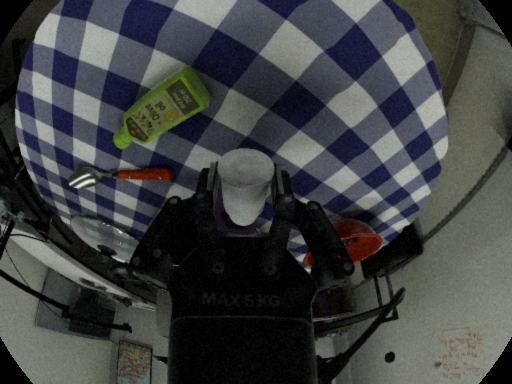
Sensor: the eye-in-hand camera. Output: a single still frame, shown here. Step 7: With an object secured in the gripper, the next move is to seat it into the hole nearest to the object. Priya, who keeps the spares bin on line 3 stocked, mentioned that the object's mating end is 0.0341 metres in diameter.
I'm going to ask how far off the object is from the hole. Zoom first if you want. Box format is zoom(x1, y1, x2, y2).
zoom(170, 120, 340, 290)
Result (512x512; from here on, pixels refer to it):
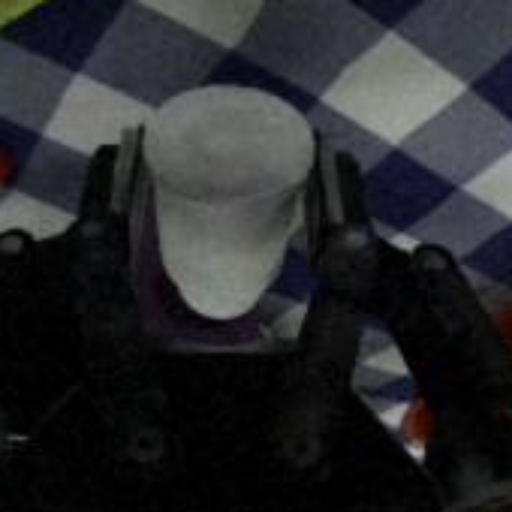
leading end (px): [220, 286]
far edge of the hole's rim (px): [209, 255]
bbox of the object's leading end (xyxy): [180, 254, 260, 320]
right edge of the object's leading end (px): [259, 295]
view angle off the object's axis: 33.8°
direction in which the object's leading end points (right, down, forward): [-0.08, 0.65, 0.76]
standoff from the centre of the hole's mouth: 37 mm
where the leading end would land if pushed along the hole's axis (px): [203, 335]
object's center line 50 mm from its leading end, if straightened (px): [253, 192]

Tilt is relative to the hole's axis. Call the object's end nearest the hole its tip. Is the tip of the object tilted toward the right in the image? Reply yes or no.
yes

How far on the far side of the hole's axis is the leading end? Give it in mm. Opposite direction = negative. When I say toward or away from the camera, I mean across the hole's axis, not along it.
-20
